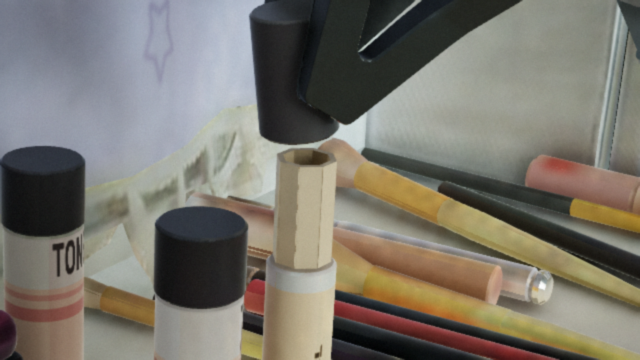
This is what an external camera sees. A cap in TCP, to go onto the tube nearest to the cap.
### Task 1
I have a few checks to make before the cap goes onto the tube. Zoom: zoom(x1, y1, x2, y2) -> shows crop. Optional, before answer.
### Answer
zoom(170, 0, 460, 290)
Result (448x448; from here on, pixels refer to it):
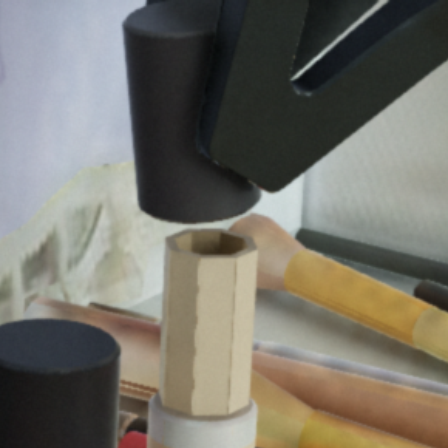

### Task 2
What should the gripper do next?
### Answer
Swing the cap's rear end 7° to the right and 3° away from the viewer, pivoting on its leading end. Move the cap 2.0 mm to the right. Then guide it straight on.
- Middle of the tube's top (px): (211, 243)
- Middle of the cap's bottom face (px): (200, 202)
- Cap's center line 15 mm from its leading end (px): (192, 107)
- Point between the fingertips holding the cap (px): (203, 150)
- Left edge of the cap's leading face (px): (138, 206)
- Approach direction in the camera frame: [-0.05, 0.94, 0.34]
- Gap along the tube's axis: 6.5 mm
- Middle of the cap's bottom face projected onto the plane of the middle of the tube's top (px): (198, 243)
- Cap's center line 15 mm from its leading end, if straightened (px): (205, 105)
